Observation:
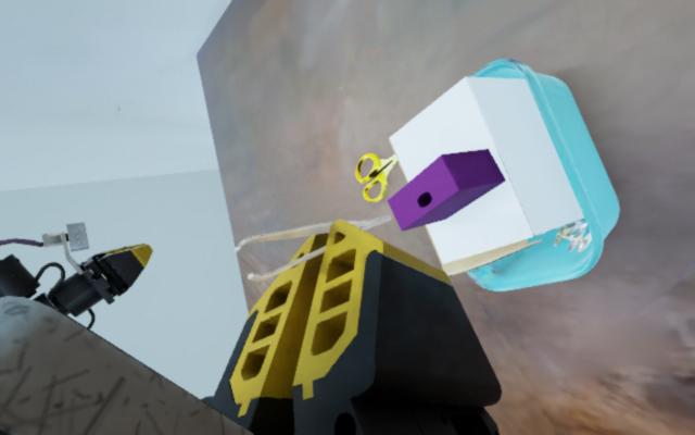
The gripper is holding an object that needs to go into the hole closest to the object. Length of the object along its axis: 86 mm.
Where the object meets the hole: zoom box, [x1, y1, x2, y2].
[310, 140, 480, 310]
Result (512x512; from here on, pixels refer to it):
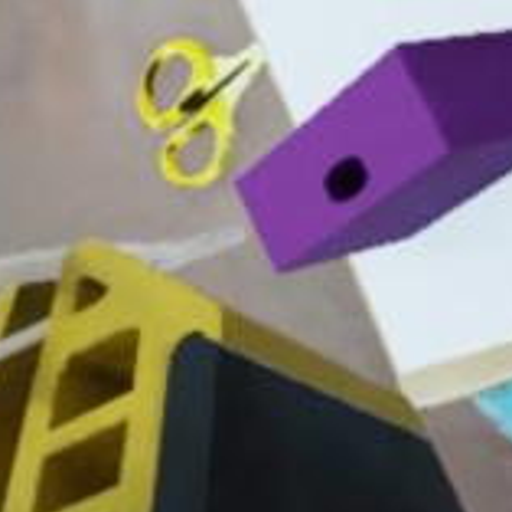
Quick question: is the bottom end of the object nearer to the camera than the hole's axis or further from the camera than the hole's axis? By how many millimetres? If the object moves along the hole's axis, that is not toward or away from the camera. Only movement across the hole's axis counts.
0.4 mm nearer
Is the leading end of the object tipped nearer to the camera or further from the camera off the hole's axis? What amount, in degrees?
20° further
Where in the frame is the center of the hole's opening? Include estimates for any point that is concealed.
(345, 179)
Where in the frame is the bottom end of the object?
(236, 235)
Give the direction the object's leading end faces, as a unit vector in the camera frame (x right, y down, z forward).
[0.54, -0.14, 0.83]
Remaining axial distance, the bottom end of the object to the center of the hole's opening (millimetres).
26.2 mm
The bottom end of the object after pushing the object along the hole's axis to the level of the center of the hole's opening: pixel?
(354, 207)
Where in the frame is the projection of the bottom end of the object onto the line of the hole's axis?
(228, 205)
